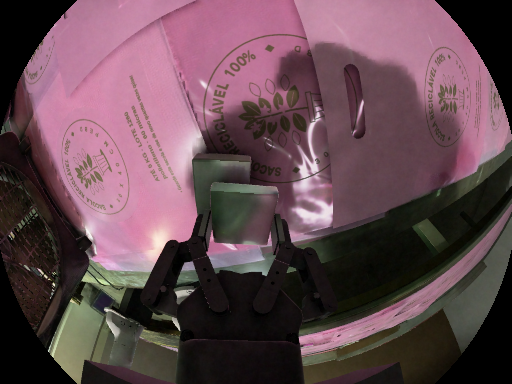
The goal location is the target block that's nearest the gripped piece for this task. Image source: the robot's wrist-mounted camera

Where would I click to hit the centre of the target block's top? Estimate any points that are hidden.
(220, 197)
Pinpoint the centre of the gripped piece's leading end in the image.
(242, 212)
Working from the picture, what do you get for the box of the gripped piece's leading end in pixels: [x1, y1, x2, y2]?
[211, 181, 277, 236]
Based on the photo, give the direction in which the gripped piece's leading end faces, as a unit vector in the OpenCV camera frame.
[-0.03, -0.58, 0.81]
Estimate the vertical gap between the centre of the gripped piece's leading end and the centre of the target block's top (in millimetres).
5.7 mm
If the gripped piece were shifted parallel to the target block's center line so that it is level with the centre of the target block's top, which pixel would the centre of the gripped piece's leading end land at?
(242, 209)
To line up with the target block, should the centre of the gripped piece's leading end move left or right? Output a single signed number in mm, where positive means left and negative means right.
24.3
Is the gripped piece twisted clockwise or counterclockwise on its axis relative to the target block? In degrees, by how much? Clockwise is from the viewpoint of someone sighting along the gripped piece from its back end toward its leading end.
clockwise, 1°
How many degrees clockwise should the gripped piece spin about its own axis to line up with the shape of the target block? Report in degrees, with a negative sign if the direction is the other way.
-1
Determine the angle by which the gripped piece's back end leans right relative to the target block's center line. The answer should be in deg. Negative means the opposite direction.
2
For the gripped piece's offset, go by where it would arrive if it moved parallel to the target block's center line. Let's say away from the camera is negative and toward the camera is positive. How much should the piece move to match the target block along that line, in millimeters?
+10.9 mm
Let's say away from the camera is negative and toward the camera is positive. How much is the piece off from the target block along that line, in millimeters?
-10.9 mm
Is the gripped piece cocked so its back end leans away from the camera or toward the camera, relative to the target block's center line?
away
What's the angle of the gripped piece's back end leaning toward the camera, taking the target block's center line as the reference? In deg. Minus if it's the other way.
-4
